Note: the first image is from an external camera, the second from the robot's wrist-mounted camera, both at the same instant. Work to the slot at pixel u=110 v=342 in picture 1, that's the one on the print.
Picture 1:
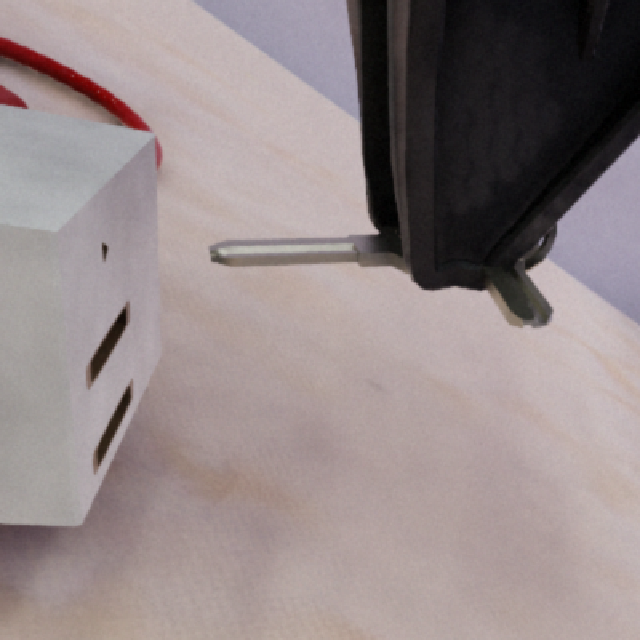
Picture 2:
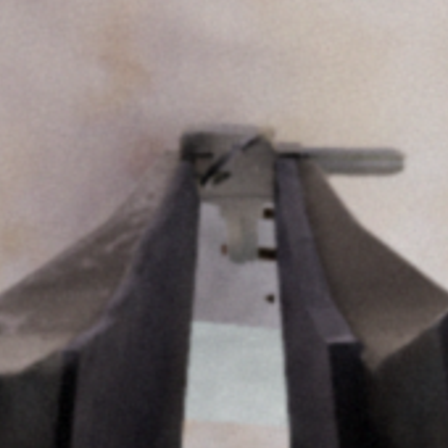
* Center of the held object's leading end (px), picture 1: (210, 255)
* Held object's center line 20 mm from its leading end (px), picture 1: (366, 250)
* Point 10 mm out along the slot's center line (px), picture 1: (199, 351)
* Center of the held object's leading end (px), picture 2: (243, 261)
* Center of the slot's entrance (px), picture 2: (269, 254)
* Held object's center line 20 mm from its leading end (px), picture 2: (240, 208)
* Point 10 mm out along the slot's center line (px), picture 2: (279, 226)
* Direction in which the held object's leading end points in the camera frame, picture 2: [-0.03, 0.56, 0.83]
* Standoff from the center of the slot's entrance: 10 mm
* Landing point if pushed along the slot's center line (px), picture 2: (234, 289)
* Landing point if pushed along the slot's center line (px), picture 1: (120, 242)
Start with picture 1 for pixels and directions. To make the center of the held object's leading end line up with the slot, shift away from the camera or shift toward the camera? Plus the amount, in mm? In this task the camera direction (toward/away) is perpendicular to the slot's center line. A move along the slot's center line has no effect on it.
3 mm toward
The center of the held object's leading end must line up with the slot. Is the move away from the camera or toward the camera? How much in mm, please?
3 mm toward
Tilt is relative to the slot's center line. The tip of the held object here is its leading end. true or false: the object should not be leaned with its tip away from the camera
false
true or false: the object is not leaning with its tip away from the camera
true
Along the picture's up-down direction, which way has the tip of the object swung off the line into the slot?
Downward
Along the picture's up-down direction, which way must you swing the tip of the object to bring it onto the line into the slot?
Upward
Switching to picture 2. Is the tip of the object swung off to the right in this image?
Yes.
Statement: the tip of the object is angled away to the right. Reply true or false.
true
